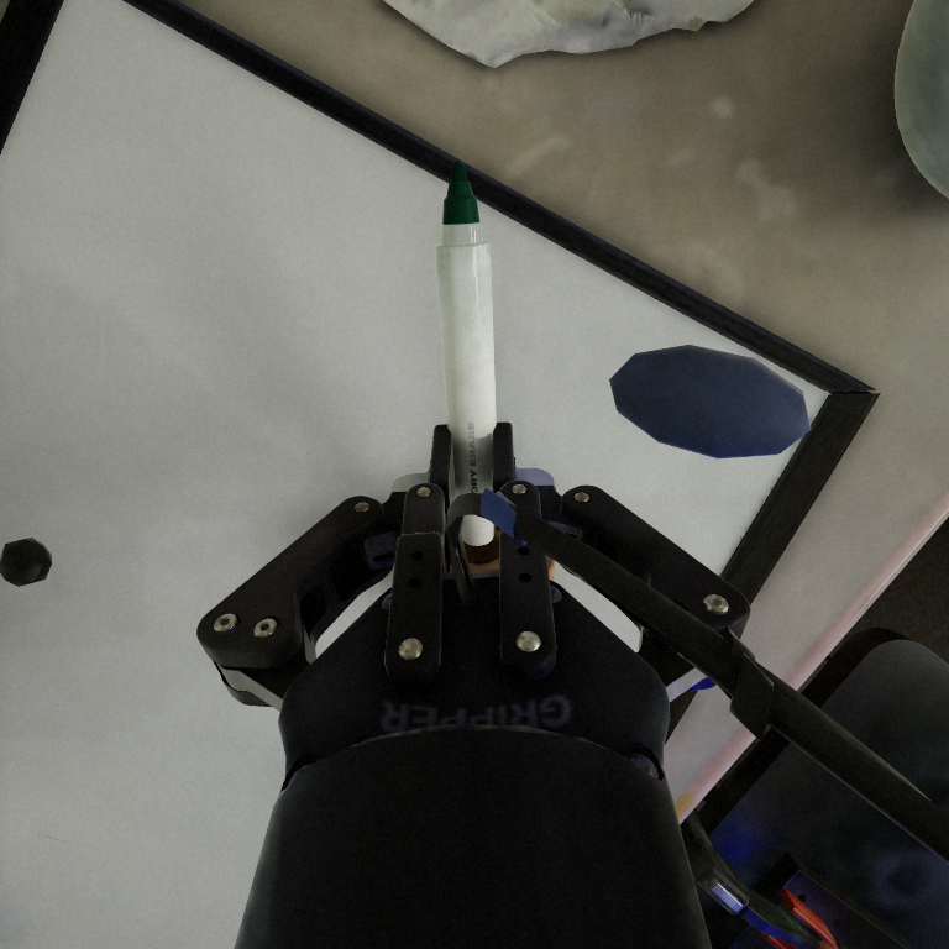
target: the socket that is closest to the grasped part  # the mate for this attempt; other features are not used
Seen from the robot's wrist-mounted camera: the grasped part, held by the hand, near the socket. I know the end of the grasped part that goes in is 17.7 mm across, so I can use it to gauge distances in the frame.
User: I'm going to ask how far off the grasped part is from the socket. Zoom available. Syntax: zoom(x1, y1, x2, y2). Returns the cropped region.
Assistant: zoom(370, 400, 590, 620)
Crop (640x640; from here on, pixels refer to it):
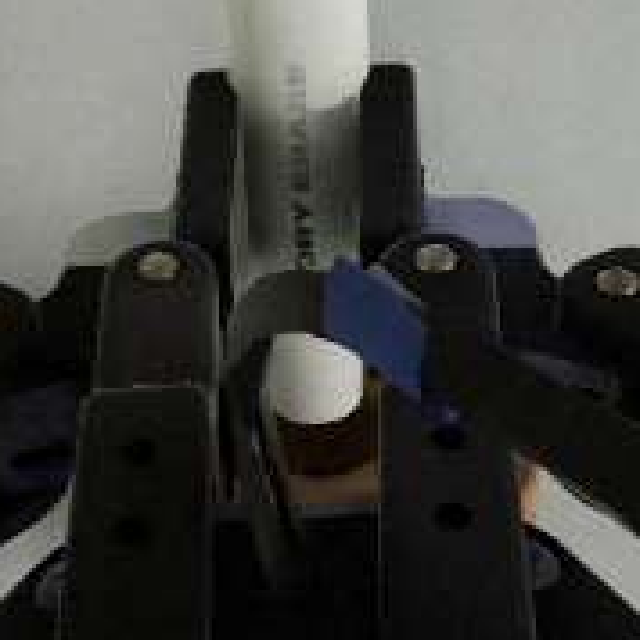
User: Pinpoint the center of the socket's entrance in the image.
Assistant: (320, 427)
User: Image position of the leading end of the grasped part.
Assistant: (315, 399)
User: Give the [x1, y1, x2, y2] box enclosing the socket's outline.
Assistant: [248, 380, 391, 477]
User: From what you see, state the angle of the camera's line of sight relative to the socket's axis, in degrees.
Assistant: 48
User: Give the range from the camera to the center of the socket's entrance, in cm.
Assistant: 22.1 cm
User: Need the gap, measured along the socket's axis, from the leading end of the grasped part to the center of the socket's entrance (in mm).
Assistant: 2.2
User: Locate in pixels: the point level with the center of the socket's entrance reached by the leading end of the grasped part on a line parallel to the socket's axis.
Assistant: (315, 411)
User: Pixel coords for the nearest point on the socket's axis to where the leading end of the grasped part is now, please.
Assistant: (319, 415)
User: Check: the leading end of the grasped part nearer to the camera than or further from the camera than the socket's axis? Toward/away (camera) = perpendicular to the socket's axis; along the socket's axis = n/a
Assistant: further
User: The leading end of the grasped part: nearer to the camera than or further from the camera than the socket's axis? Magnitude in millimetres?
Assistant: 3.4 mm further
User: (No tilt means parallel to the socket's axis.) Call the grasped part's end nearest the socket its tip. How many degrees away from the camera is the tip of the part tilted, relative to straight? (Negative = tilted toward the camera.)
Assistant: -6°
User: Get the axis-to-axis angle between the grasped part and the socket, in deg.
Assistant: 6
